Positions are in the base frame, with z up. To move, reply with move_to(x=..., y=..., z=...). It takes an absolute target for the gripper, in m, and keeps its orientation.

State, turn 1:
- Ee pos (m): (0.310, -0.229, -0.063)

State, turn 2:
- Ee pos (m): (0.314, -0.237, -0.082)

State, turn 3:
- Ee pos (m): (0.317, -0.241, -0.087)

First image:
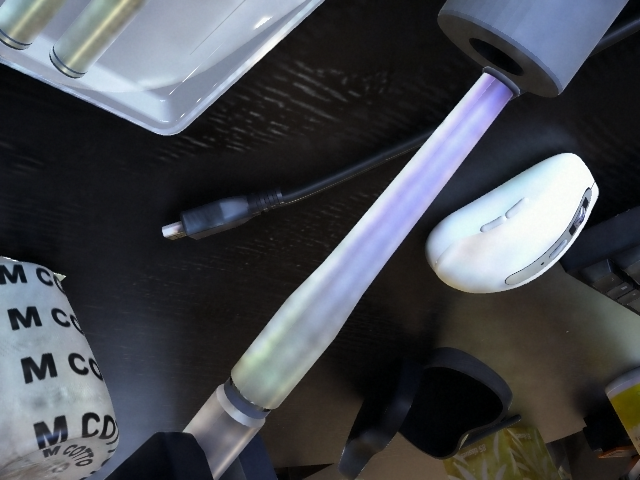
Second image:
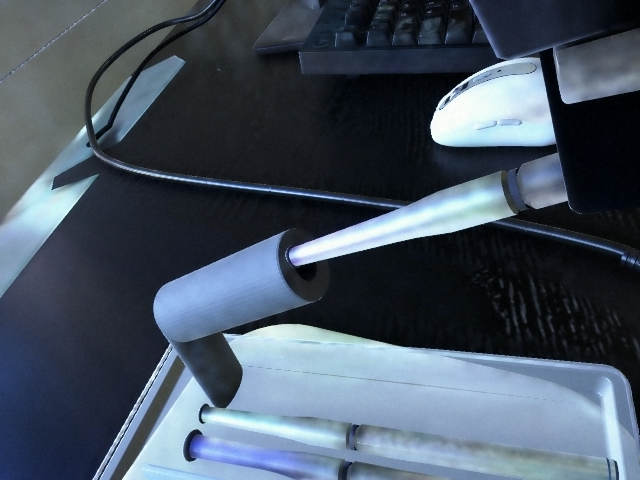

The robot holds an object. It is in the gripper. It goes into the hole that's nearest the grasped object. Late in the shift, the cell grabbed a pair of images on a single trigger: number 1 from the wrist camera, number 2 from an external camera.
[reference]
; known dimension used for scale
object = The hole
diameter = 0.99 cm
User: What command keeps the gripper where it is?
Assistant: move_to(x=0.317, y=-0.241, z=-0.087)
